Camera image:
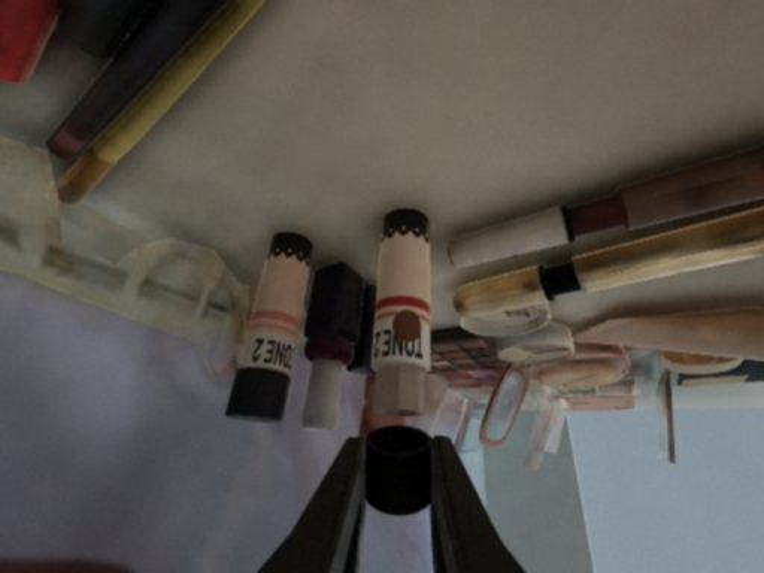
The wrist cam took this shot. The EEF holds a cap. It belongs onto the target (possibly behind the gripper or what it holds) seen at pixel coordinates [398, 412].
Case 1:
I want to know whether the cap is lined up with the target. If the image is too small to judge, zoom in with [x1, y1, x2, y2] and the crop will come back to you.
[310, 380, 460, 530]
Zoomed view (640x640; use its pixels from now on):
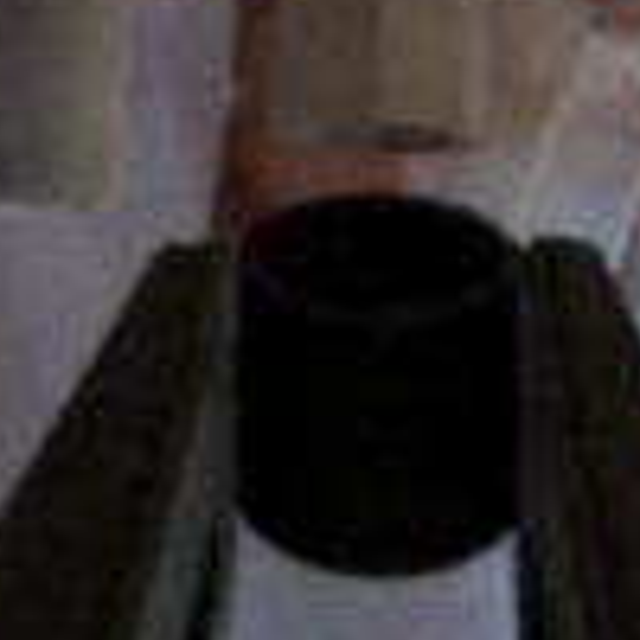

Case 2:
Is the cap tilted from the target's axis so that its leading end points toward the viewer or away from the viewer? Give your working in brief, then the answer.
If it were straight, the cap would be seen about 86° from end-on
It's seen about 114° from end-on
Its back end leans 114 - 86 = 28° away from the viewer, so its leading end points toward the viewer
=> Toward

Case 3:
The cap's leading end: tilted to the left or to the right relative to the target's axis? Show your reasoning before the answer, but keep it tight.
Leading end at (377, 248)
10 mm back along its center line: (377, 398)
If it were straight, that would be at (371, 419)
The difference has a component of 5.1 px to the right
At about 15.43 px/mm, that's 5.1 / 15.43 = 0.3 mm
Its back end leans asin(0.3 / 10) = 2° that way, so its leading end points to the left
=> Left
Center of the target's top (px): (379, 138)
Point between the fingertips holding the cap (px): (375, 299)
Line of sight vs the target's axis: 82°
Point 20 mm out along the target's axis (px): (367, 468)
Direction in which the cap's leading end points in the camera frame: [0.00, -1.00, 0.00]
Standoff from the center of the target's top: 7.2 mm
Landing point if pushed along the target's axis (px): (381, 134)
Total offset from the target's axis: 2.3 mm
